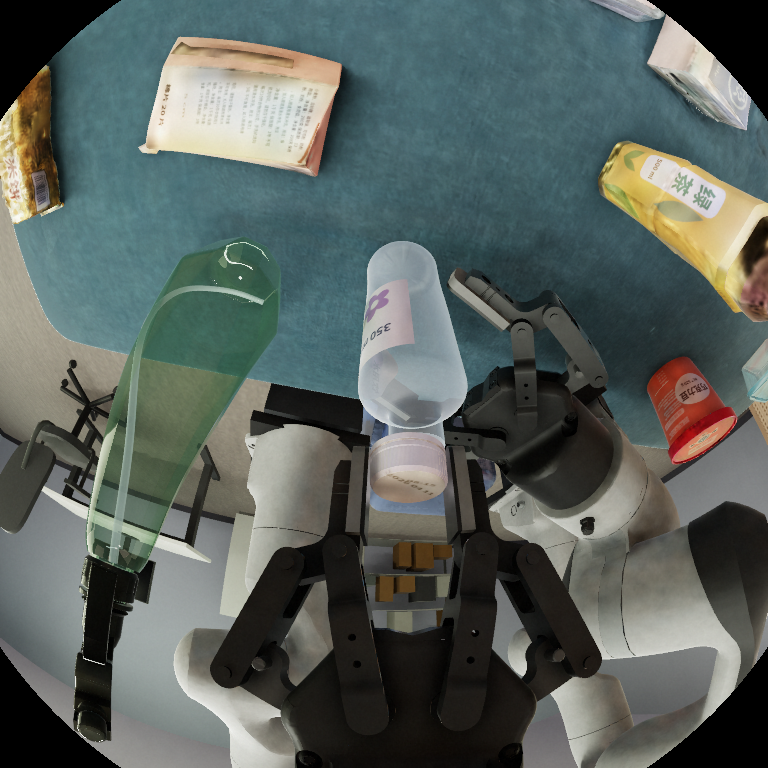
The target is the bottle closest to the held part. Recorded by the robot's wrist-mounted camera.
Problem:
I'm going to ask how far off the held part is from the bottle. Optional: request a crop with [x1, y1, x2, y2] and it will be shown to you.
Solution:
[350, 390, 470, 510]
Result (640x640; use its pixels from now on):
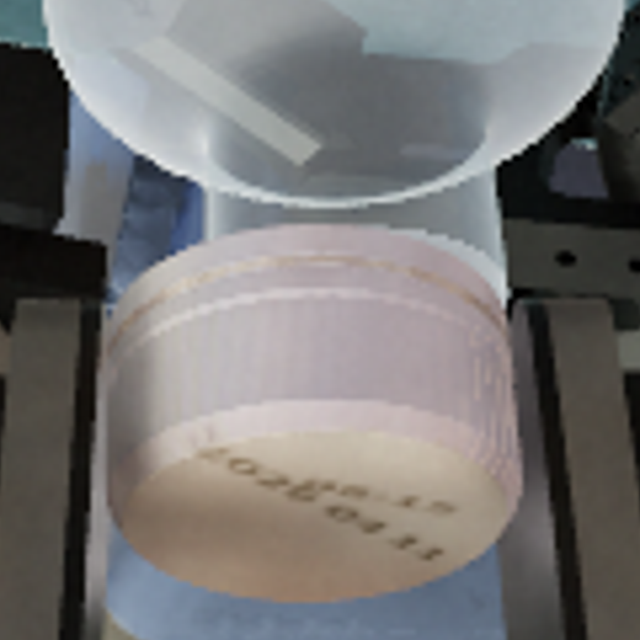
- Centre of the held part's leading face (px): [307, 341]
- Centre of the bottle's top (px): [358, 305]
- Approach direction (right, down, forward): [0.01, -0.76, 0.65]
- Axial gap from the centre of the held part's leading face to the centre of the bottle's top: 3.3 mm
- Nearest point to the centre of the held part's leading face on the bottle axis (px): [360, 340]
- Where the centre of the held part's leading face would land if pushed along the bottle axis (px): [306, 306]
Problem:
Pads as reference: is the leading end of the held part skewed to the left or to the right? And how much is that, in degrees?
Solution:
0 degrees
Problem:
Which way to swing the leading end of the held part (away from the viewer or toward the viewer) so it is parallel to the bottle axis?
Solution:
Toward
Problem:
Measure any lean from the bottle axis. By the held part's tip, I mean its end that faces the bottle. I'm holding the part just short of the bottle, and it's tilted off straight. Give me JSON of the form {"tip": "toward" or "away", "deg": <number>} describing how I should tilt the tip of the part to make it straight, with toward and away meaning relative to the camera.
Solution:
{"tip": "toward", "deg": 4}
